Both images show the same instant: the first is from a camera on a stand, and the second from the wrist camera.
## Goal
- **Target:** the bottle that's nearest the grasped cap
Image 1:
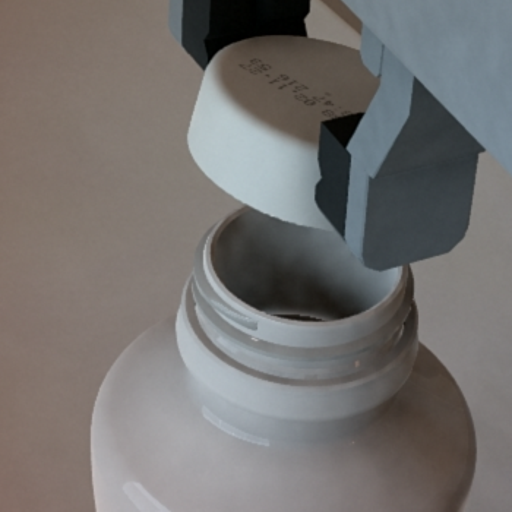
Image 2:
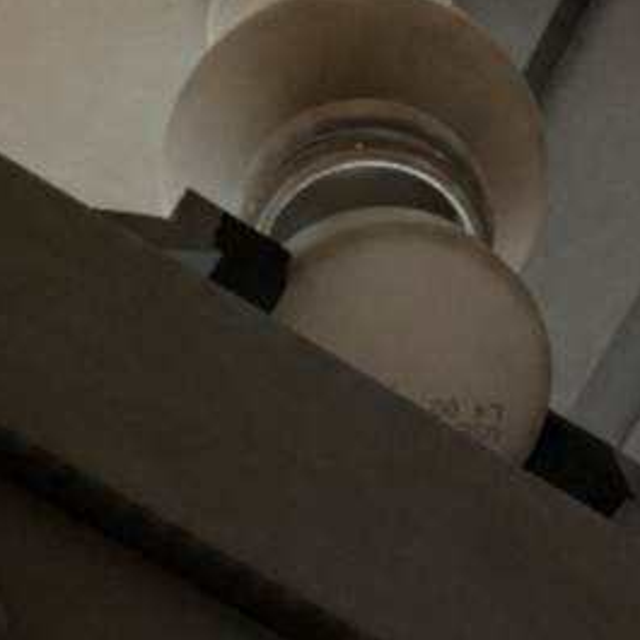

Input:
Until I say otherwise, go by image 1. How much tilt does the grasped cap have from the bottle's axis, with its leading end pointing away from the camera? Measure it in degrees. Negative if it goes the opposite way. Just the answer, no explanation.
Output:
-9.5

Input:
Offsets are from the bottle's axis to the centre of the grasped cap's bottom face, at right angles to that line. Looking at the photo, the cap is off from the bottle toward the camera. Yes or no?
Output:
Yes

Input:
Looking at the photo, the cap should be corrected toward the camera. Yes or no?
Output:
No
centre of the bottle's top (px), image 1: (306, 257)
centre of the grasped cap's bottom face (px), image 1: (309, 165)
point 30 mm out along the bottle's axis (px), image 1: (324, 108)
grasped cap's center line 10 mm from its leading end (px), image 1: (325, 109)
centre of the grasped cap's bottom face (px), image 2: (382, 356)
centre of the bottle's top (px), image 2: (368, 266)
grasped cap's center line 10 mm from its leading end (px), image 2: (393, 376)
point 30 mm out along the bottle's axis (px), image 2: (383, 358)
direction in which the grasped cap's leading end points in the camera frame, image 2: [-0.06, -0.13, 0.99]
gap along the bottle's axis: 22 mm
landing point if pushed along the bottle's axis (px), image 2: (371, 291)
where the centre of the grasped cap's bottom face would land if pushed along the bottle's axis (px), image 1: (297, 270)
